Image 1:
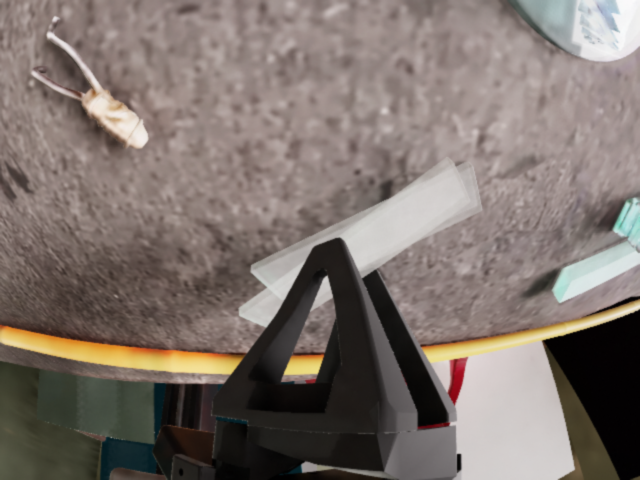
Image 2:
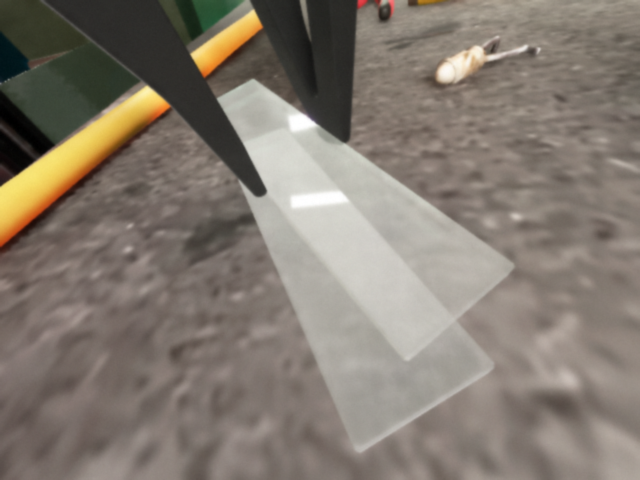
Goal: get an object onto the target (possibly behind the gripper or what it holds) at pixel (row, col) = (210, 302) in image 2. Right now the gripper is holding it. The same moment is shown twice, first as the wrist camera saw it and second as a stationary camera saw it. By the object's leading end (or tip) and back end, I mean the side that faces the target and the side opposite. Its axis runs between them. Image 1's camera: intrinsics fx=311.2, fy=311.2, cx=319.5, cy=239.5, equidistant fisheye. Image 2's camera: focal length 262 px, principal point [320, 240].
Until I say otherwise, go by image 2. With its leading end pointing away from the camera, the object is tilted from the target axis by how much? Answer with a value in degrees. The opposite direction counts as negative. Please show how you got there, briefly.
If it were straight, the object would be seen about 57° from end-on
It's seen about 50° from end-on
Its back end leans 57 - 50 = 7° toward the camera, so its leading end points away from the camera
Answer: +7

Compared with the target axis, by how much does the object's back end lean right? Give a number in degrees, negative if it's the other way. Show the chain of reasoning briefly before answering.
Leading end at [301, 170]
10 mm back along its center line: [292, 144]
If it were straight, that would be at [294, 140]
The difference has a component of 2.4 px left
At about 3.47 px/mm, that's 2.4 / 3.47 = 0.7 mm
Its back end leans asin(0.7 / 10) = 4° that way, so its leading end points right
Answer: -4

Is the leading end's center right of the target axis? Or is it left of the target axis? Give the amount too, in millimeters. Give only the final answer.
right, 2.9 mm

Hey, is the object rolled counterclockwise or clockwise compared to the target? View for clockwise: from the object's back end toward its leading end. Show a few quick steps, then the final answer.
Across its leading end, its midline runs from [264, 193] to [336, 147]
Matched to the target, that would run from [262, 189] to [340, 151]
So it's rolled about 9° counterclockwise
Answer: counterclockwise

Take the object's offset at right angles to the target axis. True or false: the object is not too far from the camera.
False

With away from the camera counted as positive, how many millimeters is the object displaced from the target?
9.9 mm
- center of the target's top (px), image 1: [368, 241]
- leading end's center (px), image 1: [349, 254]
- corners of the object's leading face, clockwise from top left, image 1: [237, 308], [447, 155], [465, 196], [276, 325]
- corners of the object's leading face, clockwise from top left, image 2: [202, 119], [258, 89], [507, 275], [406, 363]
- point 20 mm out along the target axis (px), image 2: [287, 153]
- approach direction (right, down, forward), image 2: [0.15, 0.65, 0.75]
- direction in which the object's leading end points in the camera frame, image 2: [0.19, 0.53, 0.83]
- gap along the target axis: 7.8 mm
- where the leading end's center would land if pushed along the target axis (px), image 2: [306, 189]
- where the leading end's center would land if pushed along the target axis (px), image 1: [346, 243]

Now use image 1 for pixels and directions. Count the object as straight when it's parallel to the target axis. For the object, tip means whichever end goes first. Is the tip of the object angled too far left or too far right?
Too far left

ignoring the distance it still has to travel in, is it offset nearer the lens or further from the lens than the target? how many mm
nearer the lens, 2.8 mm

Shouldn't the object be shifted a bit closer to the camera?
No
